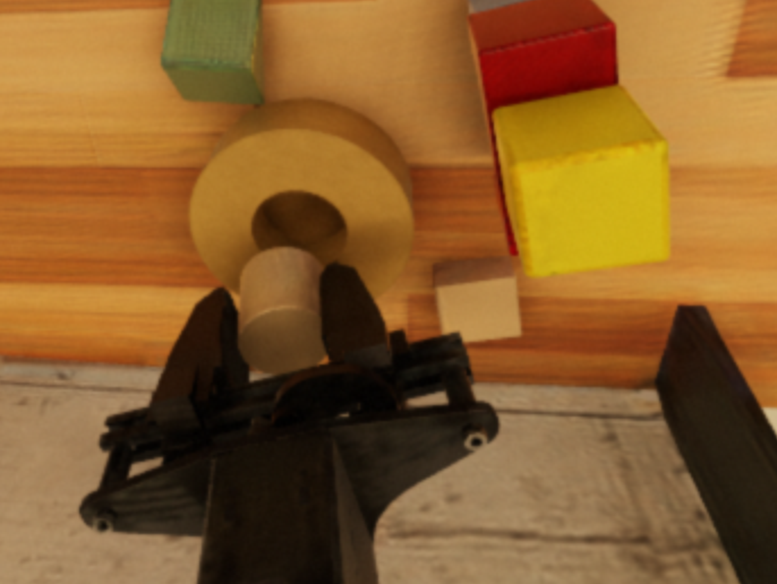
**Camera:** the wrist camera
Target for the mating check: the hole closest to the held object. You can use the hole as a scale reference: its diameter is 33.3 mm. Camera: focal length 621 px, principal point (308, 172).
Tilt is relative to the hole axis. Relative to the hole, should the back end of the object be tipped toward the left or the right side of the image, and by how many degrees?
Toward the left side, 10 degrees
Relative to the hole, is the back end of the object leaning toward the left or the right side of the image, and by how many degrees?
Toward the right side, 10 degrees
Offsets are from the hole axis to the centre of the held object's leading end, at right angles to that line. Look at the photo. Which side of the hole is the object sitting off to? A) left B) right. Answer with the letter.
A
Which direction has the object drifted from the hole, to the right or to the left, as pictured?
It has drifted to the left.
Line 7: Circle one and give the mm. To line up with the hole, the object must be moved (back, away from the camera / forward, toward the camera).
Forward, toward the camera, 15 mm
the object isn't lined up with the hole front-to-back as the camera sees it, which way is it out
back, away from the camera
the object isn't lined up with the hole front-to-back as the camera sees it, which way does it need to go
forward, toward the camera
